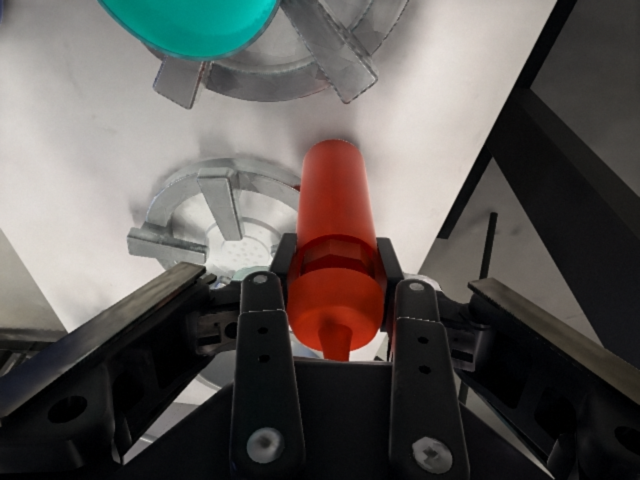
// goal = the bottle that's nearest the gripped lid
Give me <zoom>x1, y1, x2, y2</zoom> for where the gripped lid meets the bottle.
<zoom>260, 190, 460, 390</zoom>
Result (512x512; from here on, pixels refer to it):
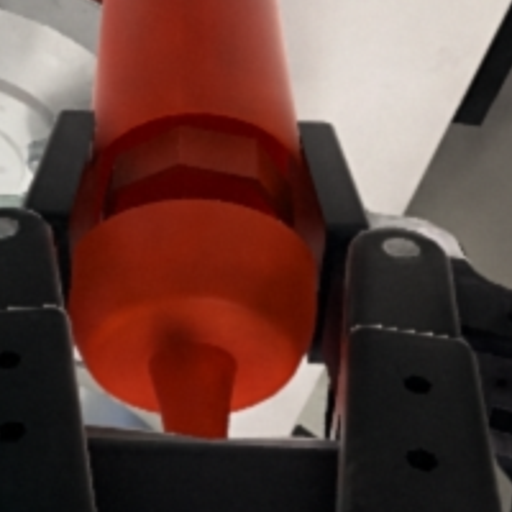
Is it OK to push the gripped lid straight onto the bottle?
Yes. It's lined up and straight, so guide it straight on.
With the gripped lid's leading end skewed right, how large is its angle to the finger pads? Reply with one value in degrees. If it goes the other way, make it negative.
0
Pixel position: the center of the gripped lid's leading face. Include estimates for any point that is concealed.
[190, 283]
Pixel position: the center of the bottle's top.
[193, 232]
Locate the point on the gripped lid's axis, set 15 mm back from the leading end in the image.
[190, 378]
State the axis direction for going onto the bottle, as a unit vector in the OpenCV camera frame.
[0.06, -0.69, 0.72]
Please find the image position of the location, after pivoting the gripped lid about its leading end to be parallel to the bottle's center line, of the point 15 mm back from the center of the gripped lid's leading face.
[187, 379]
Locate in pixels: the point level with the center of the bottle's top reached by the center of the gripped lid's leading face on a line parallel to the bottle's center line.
[192, 225]
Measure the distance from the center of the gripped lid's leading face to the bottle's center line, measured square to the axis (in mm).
1.6 mm
